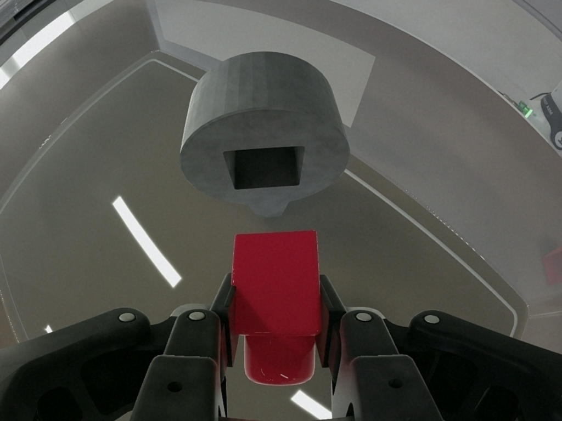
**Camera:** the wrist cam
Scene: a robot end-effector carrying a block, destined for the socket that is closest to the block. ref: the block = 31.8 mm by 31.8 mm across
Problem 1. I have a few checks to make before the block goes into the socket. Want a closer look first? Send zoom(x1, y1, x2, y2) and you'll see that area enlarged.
zoom(100, 60, 430, 390)
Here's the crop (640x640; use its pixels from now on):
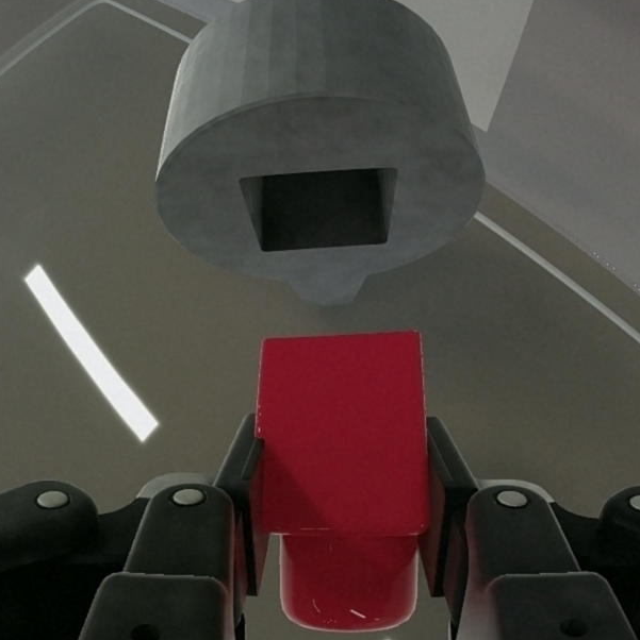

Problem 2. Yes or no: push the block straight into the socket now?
No. Swing the block's back end 5 deg to the right and 7 deg further from the camera, pivoting on its leading end. Roll it 8 deg clockwise, as seen from its back end. Move the block 4.1 mm to the left and 9.2 mm nearer to the camera. Then slide it straight in.

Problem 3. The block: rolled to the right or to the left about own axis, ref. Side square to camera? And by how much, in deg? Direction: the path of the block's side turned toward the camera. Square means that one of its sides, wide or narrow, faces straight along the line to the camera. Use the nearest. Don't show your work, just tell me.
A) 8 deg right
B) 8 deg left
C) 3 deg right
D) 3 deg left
B

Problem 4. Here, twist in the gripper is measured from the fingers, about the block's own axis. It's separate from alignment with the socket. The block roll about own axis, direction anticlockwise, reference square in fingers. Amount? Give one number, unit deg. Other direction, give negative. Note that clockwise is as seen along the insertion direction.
10

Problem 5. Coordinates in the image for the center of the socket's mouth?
(321, 214)

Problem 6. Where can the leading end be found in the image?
(349, 363)

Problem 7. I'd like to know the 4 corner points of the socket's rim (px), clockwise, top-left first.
(237, 178), (398, 167), (386, 243), (261, 252)

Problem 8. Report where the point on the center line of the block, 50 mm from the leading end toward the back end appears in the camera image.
(348, 592)

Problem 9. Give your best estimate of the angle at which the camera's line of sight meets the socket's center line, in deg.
58 deg

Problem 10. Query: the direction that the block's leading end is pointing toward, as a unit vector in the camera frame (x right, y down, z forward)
[0.00, -0.87, 0.50]

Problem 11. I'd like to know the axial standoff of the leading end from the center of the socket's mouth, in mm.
33.7 mm

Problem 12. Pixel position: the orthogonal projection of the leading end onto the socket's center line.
(330, 353)

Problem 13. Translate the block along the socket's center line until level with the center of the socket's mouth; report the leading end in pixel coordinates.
(339, 232)
